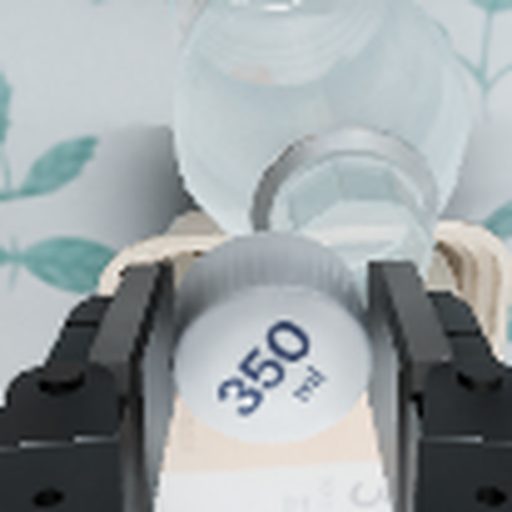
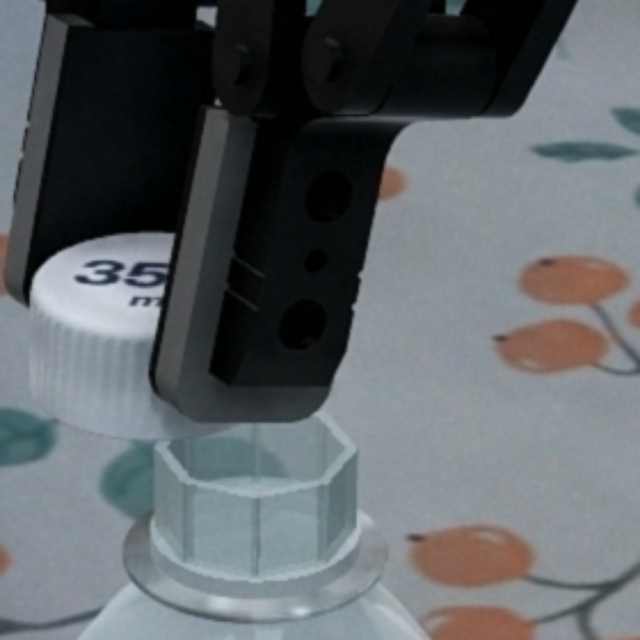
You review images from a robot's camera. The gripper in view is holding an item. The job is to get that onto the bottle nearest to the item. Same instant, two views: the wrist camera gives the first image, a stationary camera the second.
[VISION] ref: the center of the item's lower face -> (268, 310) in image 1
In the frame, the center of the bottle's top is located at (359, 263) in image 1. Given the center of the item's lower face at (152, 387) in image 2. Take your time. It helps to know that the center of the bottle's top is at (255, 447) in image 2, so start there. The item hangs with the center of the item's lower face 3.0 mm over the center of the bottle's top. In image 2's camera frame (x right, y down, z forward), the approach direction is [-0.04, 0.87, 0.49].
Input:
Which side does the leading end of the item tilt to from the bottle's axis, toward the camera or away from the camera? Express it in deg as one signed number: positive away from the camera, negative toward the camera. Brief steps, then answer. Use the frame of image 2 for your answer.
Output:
If it were straight, the item would be seen about 61° from end-on
It's seen about 63° from end-on
Its rear end leans 63 - 61 = 2° away from the camera, so its leading end points toward the camera
So: -2
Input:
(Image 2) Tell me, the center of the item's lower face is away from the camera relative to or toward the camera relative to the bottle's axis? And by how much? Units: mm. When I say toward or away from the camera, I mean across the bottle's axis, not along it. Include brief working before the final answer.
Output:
Image 2: leading end at (152, 387), bottle at (255, 447)
Image 1: leading end at (268, 310), bottle at (359, 263)
Let g be the gap along the axis, d the offset away from image 2's camera, and s the offset to the right in image 2
s ≈ -12.5 mm
In image 2 it looks 7.4 mm out along the axis: 0.87 g + 0.49 d = 7.4
In image 1 it looks 3.4 mm out along the axis: 0.6 g - 0.57 d - 0.57 s = 3.4
Solving: g = 3.0 mm, d = 9.7 mm
So: Away, 9.7 mm
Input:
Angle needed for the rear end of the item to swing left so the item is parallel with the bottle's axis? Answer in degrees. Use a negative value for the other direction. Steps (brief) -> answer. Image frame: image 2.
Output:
Leading end at (152, 387)
10 mm back along its center line: (152, 313)
If it were straight, that would be at (152, 314)
The difference has a component of 0.3 px right
At about 8.27 px/mm, that's 0.3 / 8.27 = 0.0 mm
Its rear end leans asin(0.0 / 10) = 0° that way
So: 0
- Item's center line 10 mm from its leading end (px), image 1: (271, 351)
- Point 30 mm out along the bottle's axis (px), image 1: (395, 395)
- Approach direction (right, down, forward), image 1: [-0.07, -0.50, 0.87]
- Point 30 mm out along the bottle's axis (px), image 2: (257, 227)
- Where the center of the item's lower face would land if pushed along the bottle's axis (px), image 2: (152, 408)
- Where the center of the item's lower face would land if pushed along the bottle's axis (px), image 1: (266, 298)
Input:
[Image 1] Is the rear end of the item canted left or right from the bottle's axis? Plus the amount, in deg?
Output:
Left, 2°
